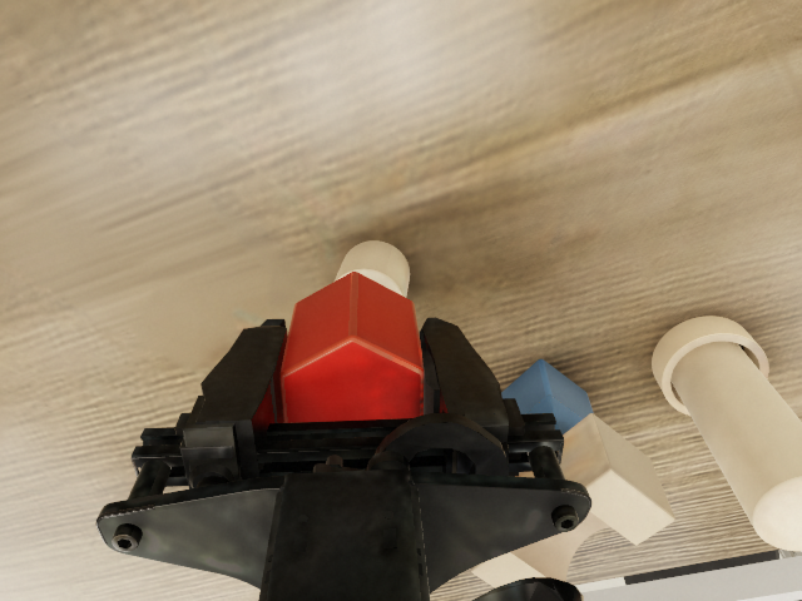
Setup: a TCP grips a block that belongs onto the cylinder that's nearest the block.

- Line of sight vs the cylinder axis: 28°
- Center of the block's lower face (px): (355,331)
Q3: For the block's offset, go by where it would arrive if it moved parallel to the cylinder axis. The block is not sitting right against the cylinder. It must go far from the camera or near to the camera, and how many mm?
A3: Far from the camera, by 3.8 mm.
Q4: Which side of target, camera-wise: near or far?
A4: Near.
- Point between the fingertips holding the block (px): (354,351)
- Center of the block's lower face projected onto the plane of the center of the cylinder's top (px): (366,295)
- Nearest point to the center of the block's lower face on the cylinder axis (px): (355,341)
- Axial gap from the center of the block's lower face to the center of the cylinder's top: 27.1 mm
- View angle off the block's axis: 31°
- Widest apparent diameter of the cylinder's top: 77 px
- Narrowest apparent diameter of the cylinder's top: 68 px
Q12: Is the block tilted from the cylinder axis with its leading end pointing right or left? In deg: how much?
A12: 8° left
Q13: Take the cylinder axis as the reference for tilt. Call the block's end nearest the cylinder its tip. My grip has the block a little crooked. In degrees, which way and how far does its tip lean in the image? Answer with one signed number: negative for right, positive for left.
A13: 8°
